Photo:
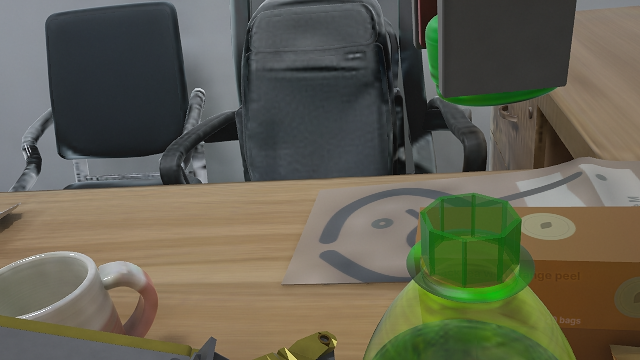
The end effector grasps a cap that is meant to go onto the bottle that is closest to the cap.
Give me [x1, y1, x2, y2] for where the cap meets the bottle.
[310, 50, 610, 350]
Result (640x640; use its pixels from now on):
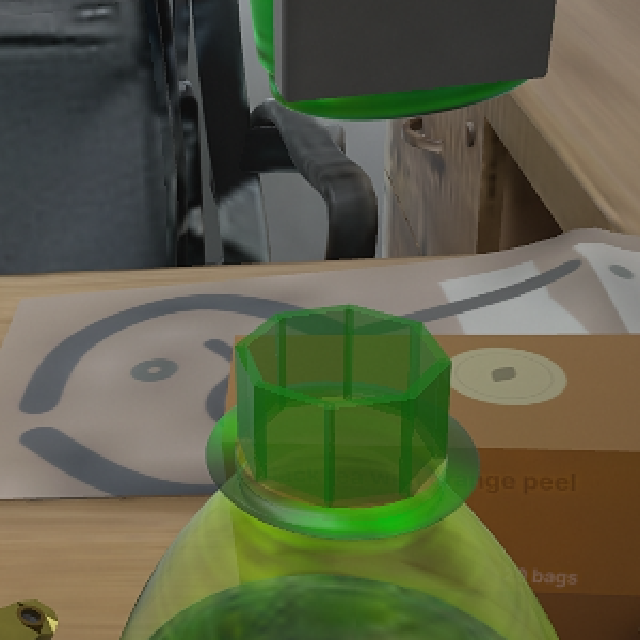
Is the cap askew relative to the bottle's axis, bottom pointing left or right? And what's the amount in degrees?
6° right
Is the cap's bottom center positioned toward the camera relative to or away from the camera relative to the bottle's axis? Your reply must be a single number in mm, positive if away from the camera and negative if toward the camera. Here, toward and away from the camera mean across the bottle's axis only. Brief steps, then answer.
Bottom at (403, 72), bottle at (339, 353)
Gap along the axis ≈ 32.5 mm
Pushed straight on, it lands at (395, 337)
Its miss has a component of 17.8 px away from the camera
Scale that way ≈ 4.21 px/mm
Offset = 17.8 / 4.21 = 4.2 mm
=> 4.2
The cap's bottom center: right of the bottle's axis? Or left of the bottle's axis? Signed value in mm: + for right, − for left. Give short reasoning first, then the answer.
Bottom at (403, 72), bottle at (339, 353)
Gap along the axis ≈ 32.5 mm
Pushed straight on, it lands at (395, 337)
Its miss has a component of 54.7 px right
Scale that way ≈ 8.83 px/mm
Offset = 54.7 / 8.83 = 6.2 mm
=> 6.2
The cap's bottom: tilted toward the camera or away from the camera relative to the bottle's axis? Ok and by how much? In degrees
2° away
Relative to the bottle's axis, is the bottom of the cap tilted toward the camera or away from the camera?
Away
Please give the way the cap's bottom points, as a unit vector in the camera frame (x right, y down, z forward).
[0.22, 0.88, 0.43]
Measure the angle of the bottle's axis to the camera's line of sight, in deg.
60
